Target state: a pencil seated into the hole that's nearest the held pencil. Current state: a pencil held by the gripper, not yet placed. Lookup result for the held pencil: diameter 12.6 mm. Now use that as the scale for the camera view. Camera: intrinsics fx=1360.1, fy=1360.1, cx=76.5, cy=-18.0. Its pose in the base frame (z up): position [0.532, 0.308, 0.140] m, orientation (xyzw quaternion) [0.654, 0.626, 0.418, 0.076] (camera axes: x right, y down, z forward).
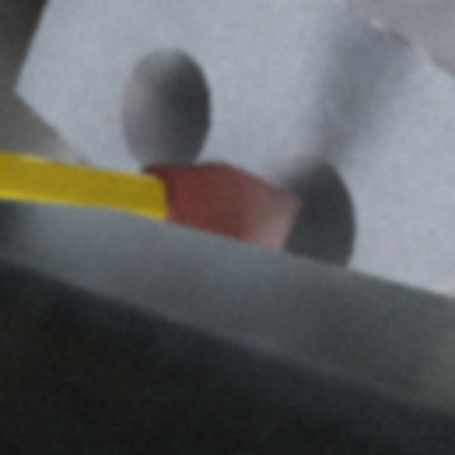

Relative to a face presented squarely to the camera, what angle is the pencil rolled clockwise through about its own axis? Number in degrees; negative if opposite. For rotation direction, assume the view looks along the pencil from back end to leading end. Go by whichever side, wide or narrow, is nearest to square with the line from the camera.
27.7

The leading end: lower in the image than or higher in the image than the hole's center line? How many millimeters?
0 mm

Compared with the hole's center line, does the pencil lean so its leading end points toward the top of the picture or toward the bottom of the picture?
Down

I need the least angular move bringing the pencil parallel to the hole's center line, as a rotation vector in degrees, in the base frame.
[-8, 3, 1]

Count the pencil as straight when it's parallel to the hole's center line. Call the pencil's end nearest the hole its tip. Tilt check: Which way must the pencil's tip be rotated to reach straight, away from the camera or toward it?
The tip must be rotated 4.9° away from the camera.

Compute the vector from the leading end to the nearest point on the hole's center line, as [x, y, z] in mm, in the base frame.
[0.1, 0.0, -0.5]

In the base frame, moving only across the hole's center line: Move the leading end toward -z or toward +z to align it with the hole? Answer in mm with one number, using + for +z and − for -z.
0

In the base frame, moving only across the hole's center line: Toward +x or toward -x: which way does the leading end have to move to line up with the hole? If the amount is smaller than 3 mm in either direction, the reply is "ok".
ok

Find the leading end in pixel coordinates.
(287, 225)

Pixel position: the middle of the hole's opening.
(297, 223)

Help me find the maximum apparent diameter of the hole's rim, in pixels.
148

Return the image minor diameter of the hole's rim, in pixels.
111

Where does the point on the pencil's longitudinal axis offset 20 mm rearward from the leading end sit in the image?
(157, 208)

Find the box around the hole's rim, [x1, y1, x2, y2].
[244, 149, 356, 297]

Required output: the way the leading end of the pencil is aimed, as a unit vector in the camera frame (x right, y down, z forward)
[0.82, 0.20, 0.54]

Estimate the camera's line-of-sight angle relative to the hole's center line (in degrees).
41.0

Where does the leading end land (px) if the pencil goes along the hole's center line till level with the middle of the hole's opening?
(300, 225)
